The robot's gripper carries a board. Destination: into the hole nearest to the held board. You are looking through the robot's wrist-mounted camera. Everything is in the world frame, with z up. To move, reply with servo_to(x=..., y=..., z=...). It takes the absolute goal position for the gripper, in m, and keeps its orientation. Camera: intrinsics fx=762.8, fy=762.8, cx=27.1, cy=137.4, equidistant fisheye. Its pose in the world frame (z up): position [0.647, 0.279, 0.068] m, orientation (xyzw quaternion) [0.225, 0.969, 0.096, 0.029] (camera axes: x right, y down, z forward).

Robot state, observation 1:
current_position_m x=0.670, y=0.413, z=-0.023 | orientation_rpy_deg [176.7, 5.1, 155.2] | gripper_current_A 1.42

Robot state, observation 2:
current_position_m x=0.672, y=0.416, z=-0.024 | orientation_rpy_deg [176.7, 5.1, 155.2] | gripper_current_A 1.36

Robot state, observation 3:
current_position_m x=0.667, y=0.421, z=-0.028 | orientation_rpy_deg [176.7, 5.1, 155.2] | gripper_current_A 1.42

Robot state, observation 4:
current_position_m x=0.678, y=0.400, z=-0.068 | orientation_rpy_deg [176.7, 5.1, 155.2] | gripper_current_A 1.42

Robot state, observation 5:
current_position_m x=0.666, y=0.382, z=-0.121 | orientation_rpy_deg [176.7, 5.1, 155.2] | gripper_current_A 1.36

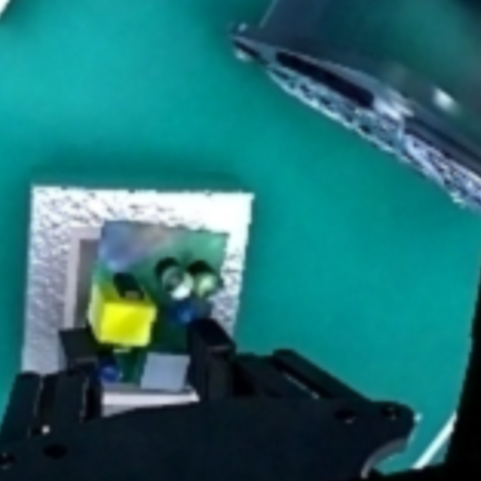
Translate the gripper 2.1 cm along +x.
servo_to(x=0.687, y=0.382, z=-0.121)
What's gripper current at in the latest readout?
1.36 A
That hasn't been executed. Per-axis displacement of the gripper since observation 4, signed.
x=-0.012, y=-0.018, z=-0.053
